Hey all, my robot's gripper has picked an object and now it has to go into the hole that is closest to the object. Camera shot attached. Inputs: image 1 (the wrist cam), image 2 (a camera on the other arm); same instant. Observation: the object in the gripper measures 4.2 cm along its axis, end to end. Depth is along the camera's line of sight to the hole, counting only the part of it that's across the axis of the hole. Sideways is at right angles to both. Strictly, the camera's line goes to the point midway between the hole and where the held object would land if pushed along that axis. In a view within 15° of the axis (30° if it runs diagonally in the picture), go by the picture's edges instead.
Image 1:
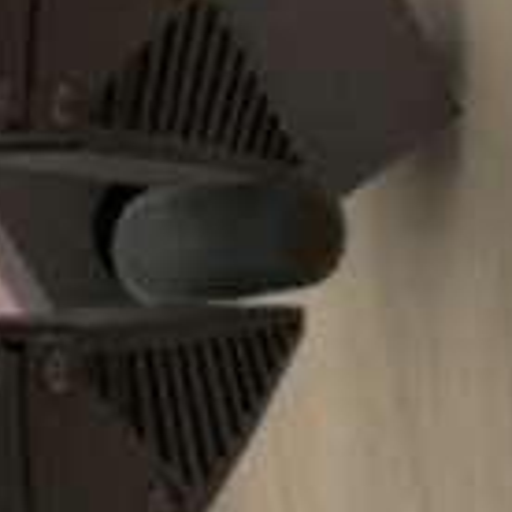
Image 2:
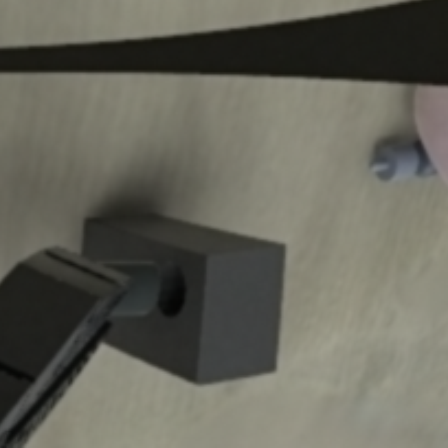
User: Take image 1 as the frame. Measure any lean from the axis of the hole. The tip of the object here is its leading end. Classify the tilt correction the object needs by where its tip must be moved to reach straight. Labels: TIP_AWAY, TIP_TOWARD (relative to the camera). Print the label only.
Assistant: TIP_AWAY
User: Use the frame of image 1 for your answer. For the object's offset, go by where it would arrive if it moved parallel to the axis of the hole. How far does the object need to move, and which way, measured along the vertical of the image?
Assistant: 2.7 mm toward the top
